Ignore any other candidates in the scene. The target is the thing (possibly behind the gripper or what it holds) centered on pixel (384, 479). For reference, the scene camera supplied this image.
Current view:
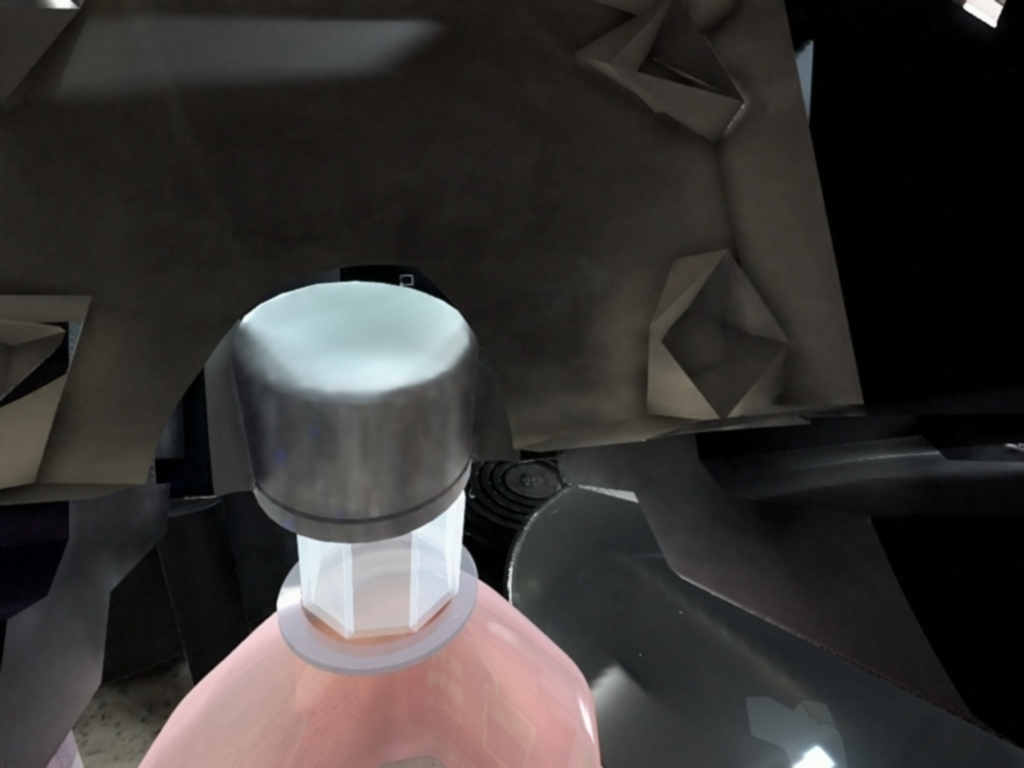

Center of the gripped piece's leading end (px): [368, 461]
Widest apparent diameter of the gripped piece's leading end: 219 px
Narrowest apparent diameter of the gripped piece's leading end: 147 px
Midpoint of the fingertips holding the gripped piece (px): [362, 409]
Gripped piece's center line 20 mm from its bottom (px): [363, 350]
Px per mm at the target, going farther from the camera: 3.7
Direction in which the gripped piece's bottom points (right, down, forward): [-0.13, 0.81, 0.57]
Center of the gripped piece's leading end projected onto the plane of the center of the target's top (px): [368, 482]
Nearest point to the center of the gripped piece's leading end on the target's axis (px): [384, 458]

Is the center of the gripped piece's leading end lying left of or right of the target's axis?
Left

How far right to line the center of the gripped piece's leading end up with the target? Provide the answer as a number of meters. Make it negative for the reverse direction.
0.0024

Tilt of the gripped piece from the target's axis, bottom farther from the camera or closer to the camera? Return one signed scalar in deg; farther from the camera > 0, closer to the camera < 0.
11

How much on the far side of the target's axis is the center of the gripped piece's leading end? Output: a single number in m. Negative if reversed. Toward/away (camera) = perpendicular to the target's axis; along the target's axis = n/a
-0.0005
